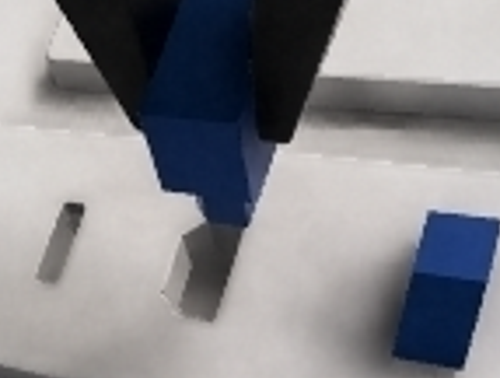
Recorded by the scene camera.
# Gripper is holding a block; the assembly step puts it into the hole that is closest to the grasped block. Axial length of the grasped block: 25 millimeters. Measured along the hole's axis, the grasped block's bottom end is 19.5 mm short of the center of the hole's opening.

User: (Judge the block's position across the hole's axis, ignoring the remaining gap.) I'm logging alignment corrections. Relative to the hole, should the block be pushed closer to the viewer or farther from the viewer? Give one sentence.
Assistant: It should be pushed closer to the viewer.
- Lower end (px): [238, 175]
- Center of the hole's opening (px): [201, 268]
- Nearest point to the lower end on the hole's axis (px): [182, 201]
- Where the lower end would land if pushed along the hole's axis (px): [249, 246]
